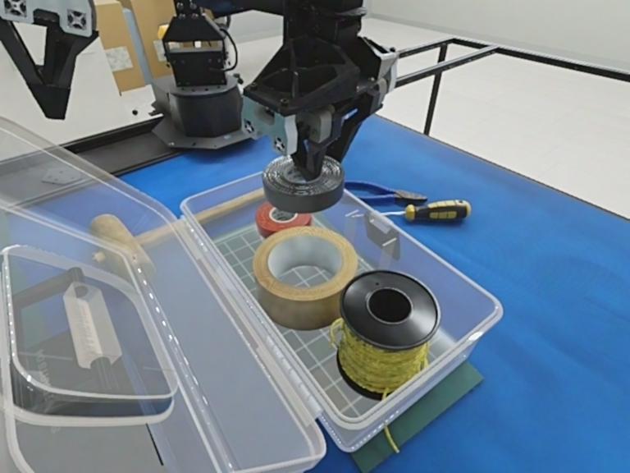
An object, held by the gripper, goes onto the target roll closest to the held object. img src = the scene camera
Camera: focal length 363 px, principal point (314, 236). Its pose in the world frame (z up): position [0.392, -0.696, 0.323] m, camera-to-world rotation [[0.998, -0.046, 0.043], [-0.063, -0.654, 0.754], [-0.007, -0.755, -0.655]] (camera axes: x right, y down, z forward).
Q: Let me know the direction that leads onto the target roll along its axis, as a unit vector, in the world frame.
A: [0.00, 0.00, -1.00]
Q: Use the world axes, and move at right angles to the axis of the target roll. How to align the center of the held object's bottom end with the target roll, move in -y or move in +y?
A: -y
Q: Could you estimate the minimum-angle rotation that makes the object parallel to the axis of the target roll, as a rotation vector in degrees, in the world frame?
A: [0, 1, 0]
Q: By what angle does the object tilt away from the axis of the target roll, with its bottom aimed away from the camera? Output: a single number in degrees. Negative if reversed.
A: 0
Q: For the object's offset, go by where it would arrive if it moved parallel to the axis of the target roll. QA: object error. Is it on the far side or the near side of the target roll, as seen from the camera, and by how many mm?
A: Far side, 18 mm
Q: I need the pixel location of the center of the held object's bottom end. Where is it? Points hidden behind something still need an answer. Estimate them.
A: (304, 189)
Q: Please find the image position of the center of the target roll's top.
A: (305, 259)
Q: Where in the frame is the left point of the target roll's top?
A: (252, 261)
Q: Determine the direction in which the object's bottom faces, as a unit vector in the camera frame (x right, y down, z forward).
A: [0.02, 0.75, 0.66]
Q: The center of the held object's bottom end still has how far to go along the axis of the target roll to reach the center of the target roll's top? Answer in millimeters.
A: 75 mm
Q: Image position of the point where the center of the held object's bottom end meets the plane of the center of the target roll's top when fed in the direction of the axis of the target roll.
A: (305, 247)
